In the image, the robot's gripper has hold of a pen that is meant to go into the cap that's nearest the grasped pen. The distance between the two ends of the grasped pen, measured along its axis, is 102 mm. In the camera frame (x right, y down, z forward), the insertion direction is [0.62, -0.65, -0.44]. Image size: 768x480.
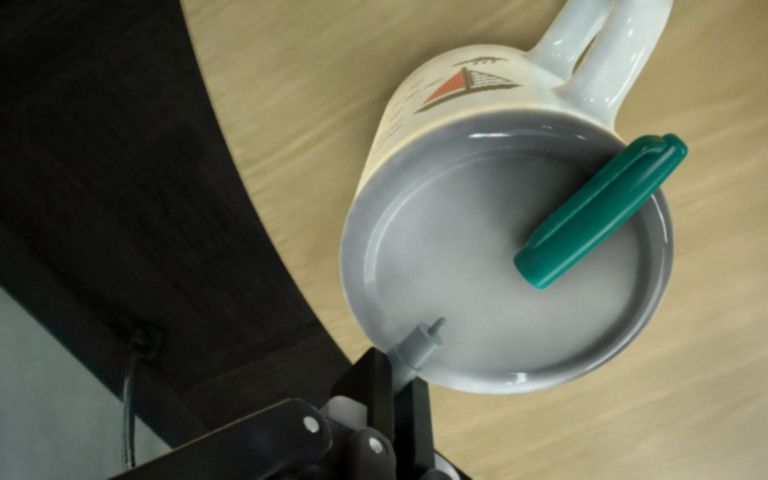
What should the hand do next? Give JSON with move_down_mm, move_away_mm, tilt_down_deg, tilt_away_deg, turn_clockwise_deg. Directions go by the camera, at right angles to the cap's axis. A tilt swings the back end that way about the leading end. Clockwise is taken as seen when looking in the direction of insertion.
{"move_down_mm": 5.8, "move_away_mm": 4.9, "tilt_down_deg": -5, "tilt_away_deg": 10, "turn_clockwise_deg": 0}
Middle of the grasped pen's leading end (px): (445, 318)
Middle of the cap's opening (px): (528, 272)
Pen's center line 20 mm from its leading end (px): (401, 364)
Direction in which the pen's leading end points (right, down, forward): [0.63, -0.73, -0.26]
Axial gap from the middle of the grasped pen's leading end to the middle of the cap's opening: 27 mm
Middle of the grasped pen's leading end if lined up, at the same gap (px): (464, 328)
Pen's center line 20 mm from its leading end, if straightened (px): (402, 357)
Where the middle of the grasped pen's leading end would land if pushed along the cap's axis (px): (509, 260)
